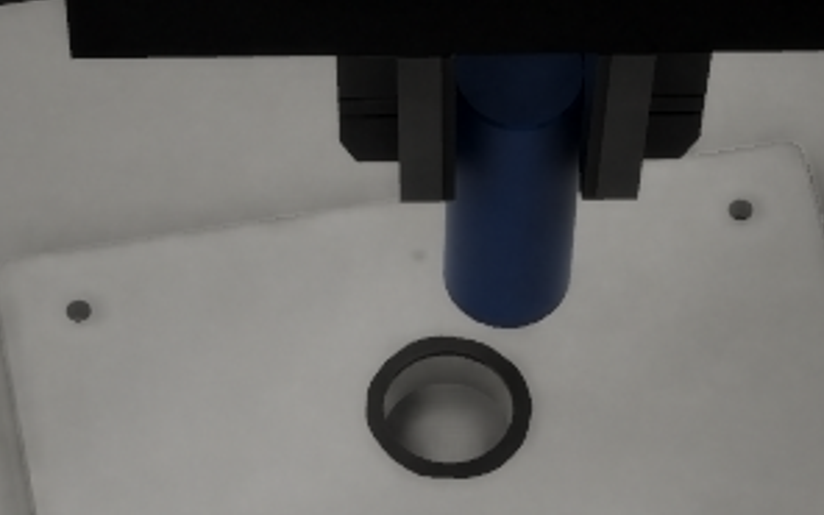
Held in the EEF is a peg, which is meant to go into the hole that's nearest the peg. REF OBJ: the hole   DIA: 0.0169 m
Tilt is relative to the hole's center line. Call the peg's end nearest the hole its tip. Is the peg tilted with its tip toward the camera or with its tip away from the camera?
It's tilted 4° with its tip away from the camera.
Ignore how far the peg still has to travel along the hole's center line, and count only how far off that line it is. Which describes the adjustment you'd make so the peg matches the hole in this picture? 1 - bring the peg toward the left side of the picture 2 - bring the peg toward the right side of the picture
1
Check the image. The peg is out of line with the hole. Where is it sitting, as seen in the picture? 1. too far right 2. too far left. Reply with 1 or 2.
1
